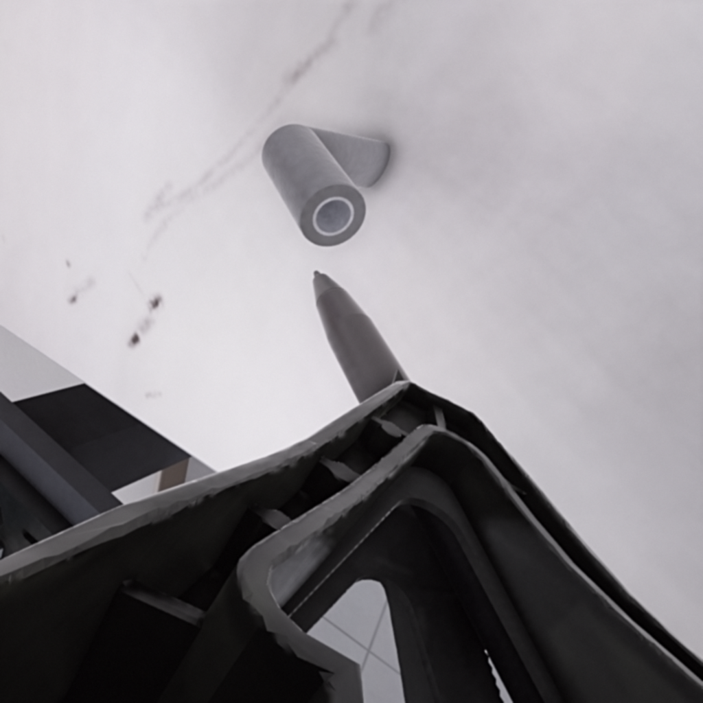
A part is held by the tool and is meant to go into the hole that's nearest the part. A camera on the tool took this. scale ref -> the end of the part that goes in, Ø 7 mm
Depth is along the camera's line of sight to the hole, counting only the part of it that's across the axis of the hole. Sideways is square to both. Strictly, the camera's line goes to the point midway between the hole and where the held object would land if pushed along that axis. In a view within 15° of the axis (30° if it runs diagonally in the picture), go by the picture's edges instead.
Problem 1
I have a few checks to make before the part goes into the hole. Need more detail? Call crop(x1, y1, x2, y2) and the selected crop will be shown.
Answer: crop(130, 180, 380, 430)
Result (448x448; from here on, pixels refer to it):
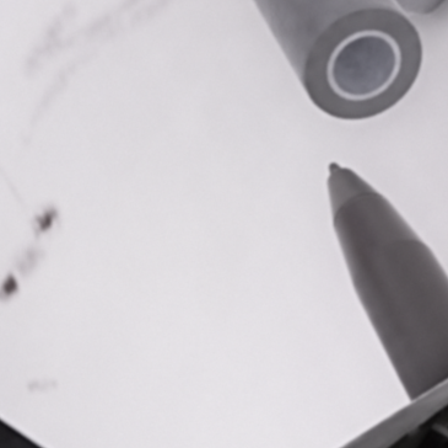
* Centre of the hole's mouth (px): (364, 66)
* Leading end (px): (332, 164)
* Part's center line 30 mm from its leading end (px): (424, 325)
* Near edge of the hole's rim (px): (350, 41)
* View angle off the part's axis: 36°
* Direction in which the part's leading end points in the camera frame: [-0.34, -0.61, 0.71]
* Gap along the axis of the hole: 11 mm
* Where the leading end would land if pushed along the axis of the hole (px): (303, 114)
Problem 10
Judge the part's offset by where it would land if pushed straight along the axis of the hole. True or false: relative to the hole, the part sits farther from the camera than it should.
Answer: True
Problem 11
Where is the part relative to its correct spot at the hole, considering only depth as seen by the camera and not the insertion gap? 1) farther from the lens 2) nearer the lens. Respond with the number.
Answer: 1
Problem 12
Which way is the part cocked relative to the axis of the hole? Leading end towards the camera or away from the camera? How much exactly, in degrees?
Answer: Away, 3°
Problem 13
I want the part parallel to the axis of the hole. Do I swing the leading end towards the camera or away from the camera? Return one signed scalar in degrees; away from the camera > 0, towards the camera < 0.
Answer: -3
